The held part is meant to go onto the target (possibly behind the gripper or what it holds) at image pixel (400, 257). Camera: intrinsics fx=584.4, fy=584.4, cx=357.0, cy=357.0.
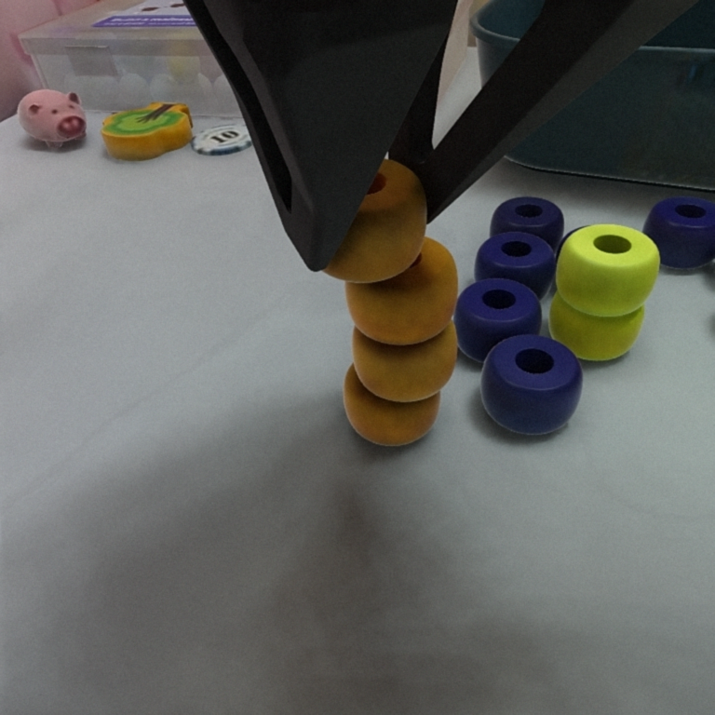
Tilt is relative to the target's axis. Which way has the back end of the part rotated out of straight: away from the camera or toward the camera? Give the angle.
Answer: Toward the camera, 4°
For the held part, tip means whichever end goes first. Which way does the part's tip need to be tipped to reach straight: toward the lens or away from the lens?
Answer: Toward the lens, by 4°.
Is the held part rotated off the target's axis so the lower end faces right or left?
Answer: left
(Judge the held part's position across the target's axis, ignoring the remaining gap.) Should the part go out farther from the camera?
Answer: Yes
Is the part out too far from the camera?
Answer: No
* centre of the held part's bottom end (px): [363, 252]
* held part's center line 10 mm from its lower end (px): [362, 216]
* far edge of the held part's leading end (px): [363, 222]
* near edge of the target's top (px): [403, 287]
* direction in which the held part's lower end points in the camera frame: [0.03, 0.69, 0.72]
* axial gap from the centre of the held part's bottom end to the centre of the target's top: 3.7 mm
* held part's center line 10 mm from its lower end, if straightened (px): [360, 214]
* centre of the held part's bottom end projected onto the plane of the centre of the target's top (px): [364, 265]
